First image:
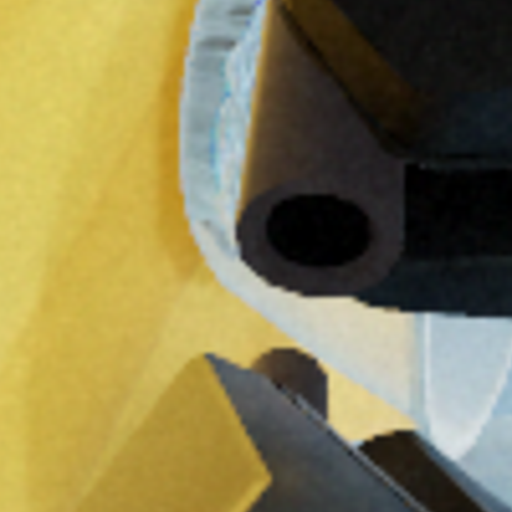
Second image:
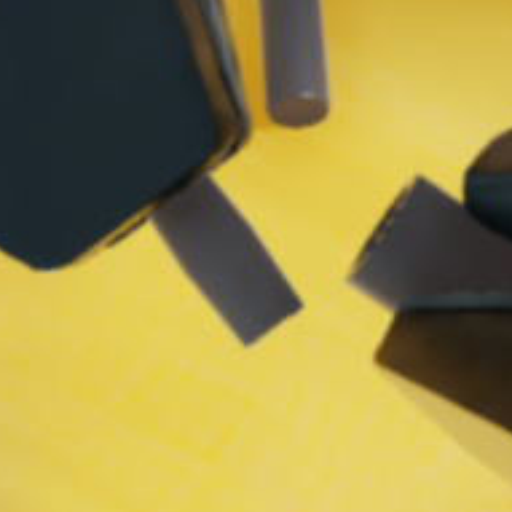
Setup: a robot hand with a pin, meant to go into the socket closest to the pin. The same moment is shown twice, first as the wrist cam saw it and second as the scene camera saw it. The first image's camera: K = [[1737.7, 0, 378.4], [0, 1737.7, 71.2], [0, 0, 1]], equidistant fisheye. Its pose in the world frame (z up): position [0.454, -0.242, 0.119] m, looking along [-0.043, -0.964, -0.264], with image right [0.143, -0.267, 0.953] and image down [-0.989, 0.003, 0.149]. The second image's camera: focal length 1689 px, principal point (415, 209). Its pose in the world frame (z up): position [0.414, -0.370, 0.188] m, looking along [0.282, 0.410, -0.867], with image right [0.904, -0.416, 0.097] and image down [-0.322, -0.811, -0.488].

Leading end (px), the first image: (286, 384)
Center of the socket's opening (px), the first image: (317, 240)
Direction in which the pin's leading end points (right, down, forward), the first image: [0.01, -0.31, 0.95]
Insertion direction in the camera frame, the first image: [0.04, -0.63, 0.78]
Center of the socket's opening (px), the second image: (380, 227)
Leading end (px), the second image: (276, 327)
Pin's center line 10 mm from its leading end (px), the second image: (181, 199)
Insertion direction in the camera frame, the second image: [0.83, 0.56, 0.08]
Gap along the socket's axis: 2.1 mm
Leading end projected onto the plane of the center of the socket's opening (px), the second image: (303, 346)
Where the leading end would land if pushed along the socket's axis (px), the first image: (289, 356)
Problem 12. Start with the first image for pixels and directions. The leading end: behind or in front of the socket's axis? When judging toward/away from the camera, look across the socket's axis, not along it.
Behind
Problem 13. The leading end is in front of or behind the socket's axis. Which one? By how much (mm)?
9.0 mm behind
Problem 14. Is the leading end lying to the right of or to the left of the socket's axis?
Left
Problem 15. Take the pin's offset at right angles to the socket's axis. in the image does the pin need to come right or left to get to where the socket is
right
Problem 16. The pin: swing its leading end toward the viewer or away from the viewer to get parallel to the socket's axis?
Toward
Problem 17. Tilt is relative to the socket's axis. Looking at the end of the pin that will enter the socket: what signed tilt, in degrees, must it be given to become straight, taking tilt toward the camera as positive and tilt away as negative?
20°
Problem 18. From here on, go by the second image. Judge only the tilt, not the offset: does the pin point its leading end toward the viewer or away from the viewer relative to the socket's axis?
Toward
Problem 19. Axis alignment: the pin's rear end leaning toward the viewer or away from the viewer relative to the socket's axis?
Away
